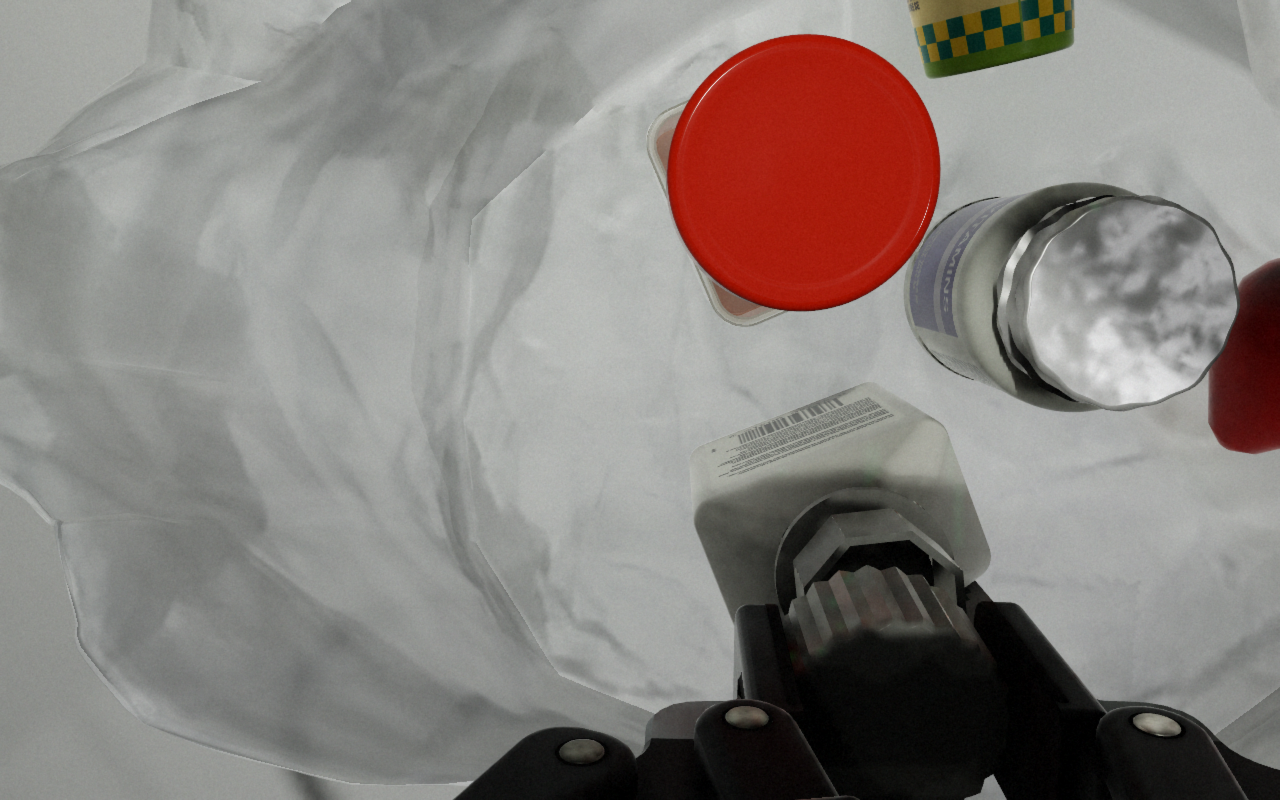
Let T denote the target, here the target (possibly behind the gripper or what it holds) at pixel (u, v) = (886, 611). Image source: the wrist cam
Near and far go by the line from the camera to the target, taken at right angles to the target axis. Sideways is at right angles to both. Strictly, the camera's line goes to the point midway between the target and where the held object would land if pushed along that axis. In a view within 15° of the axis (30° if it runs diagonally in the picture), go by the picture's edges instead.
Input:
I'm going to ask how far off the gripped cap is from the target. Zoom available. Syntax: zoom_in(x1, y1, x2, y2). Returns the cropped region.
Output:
zoom_in(650, 370, 1080, 800)
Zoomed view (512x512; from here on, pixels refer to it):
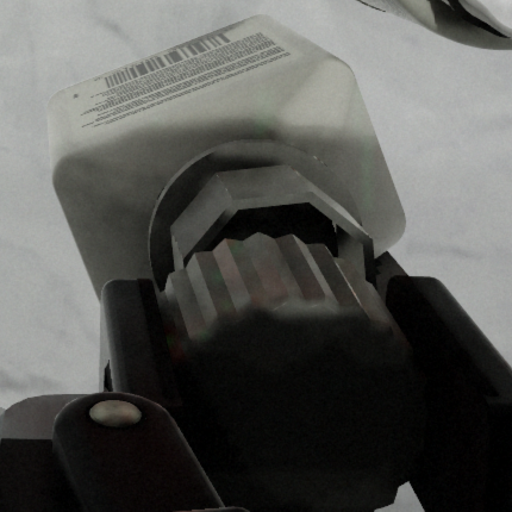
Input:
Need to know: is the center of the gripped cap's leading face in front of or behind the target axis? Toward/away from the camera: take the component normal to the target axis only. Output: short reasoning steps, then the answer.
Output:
Leading end at [263, 350], target at [281, 288]
Gap along the axis ≈ 7.2 mm
Pushed straight on, it lands at [253, 330]
Its miss has a component of 25.6 px away from the viewer
Scale that way ≈ 7.07 px/mm
Offset = 25.6 / 7.07 = 3.6 mm
=> Behind
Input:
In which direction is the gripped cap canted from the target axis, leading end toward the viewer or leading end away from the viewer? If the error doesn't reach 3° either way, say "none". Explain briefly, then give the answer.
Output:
Leading end at [263, 350]
10 mm back along its center line: [278, 387]
If it were straight, that would be at [278, 381]
The difference has a component of 5.8 px away from the viewer
At about 7.78 px/mm, that's 5.8 / 7.78 = 0.7 mm
Its tail end leans asin(0.7 / 10) = 4° that way, so its leading end points toward the viewer
=> Toward
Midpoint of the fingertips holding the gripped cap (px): [264, 343]
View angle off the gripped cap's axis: 28°
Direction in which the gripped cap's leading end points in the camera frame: [0.02, -0.21, 0.98]
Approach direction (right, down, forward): [0.03, -0.13, 0.99]
